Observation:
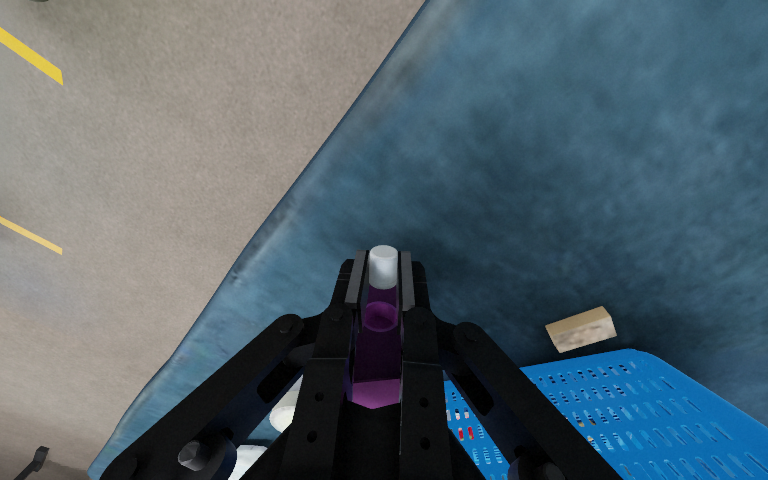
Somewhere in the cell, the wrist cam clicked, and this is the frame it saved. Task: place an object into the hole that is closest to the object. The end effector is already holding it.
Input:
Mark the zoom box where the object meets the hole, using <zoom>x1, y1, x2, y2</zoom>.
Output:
<zoom>320, 220, 440, 340</zoom>
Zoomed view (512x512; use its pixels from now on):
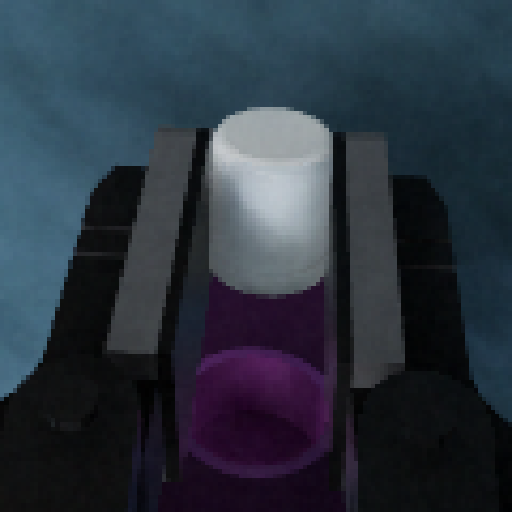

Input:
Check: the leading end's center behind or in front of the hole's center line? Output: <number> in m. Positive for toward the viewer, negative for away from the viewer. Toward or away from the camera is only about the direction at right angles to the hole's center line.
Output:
-0.0025

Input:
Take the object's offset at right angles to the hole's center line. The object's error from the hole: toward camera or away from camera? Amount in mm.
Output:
Away from camera, 2.5 mm.

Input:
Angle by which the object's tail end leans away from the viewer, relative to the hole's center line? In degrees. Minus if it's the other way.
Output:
1

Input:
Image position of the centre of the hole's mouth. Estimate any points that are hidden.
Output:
x=255, y=407

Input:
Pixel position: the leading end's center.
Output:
x=268, y=256

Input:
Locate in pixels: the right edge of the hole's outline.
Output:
x=327, y=413

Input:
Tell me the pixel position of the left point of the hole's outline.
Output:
x=183, y=402

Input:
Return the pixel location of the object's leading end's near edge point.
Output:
x=265, y=297

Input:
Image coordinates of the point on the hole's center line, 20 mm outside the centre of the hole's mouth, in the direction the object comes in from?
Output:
x=264, y=298

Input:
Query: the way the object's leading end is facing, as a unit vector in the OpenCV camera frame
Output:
[-0.04, 0.88, 0.48]

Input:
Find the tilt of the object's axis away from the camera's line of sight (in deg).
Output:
52 degrees

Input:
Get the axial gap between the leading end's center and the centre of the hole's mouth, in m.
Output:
0.0249 m

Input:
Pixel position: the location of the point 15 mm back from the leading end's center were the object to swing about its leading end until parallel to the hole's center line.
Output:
x=276, y=160

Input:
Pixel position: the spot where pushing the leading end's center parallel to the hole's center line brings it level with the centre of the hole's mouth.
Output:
x=257, y=394

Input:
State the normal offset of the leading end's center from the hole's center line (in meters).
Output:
0.0025 m
